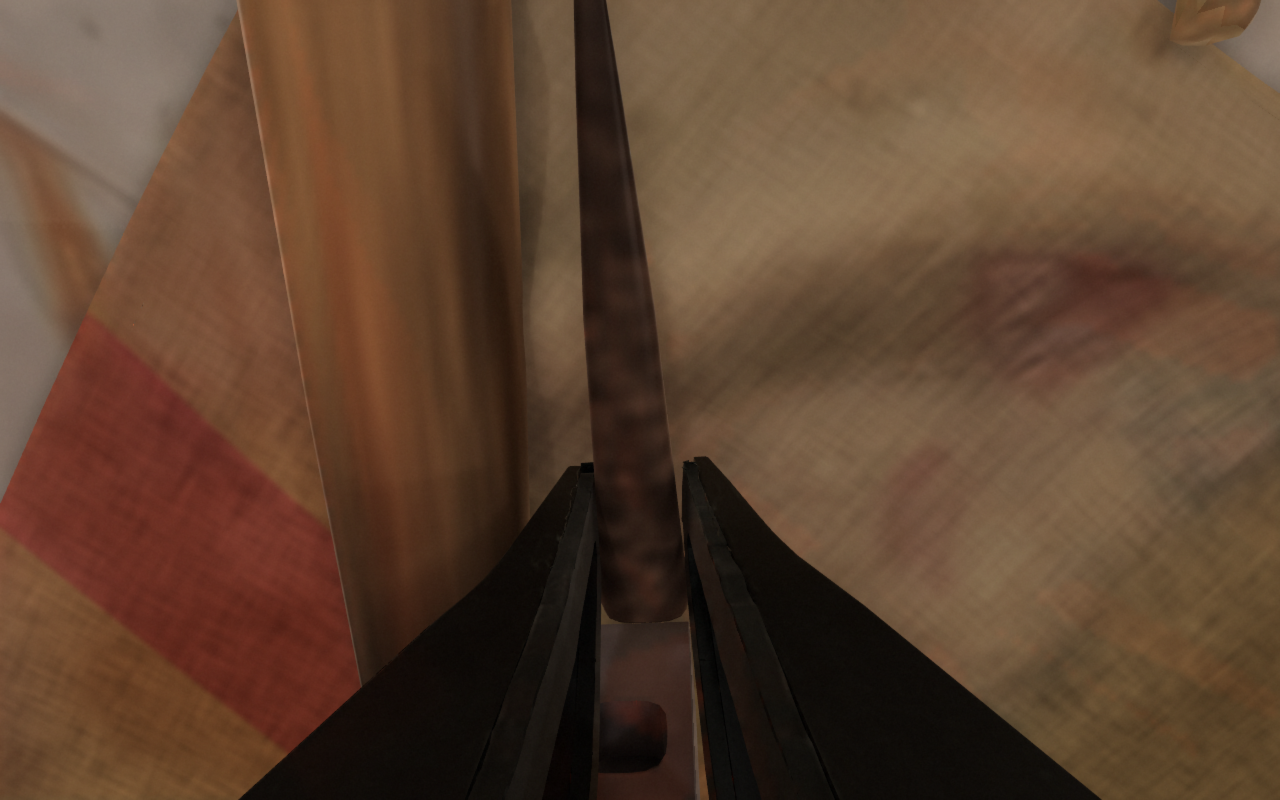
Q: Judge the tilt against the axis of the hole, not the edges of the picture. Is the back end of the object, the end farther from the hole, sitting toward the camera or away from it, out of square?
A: Toward the camera

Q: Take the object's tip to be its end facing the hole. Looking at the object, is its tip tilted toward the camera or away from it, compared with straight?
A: away

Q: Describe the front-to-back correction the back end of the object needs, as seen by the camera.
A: Leaning away from the camera

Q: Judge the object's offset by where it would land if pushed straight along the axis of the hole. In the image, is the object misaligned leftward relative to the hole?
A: No

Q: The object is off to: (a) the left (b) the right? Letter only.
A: b

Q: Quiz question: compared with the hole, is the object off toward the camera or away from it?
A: Toward it

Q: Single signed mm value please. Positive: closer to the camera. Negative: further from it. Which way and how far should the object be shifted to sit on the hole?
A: -2

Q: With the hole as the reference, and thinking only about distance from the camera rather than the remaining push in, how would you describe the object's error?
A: Closer to the camera than the target
